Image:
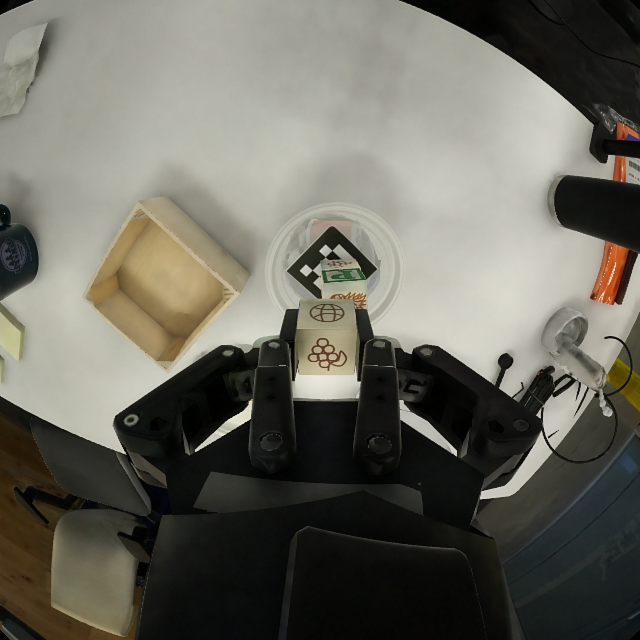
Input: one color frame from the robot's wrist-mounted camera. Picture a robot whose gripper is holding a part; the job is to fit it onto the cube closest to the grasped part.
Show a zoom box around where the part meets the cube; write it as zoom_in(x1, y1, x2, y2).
zoom_in(240, 230, 390, 380)
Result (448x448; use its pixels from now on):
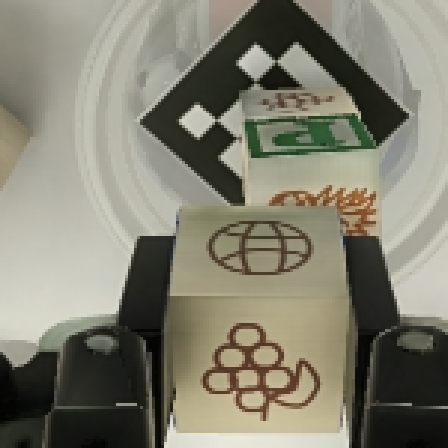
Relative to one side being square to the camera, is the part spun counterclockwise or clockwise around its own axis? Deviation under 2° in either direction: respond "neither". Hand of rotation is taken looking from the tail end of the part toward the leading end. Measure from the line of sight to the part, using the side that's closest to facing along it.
neither
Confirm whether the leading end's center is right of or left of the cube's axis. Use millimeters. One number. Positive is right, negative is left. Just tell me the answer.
-14.5
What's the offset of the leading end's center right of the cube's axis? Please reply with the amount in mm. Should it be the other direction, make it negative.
-14.5
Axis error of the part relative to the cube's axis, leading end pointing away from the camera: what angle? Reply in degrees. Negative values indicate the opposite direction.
-6.8
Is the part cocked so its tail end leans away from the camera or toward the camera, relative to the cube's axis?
away
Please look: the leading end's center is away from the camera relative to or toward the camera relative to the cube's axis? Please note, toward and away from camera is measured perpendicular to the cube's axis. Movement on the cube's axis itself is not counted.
toward
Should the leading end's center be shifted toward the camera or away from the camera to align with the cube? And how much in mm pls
away, 5.3 mm
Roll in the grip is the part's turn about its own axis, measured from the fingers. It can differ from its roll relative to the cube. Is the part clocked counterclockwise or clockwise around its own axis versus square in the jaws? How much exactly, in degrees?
clockwise, 0.4°
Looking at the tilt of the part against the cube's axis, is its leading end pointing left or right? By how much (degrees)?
right, 5.3°
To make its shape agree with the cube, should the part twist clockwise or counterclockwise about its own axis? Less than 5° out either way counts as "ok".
ok
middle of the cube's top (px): [317, 215]
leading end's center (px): [258, 271]
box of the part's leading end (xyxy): [178, 203, 339, 333]
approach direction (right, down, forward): [-0.05, -0.43, 0.90]
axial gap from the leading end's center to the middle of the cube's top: 32.1 mm
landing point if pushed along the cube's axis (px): [248, 209]
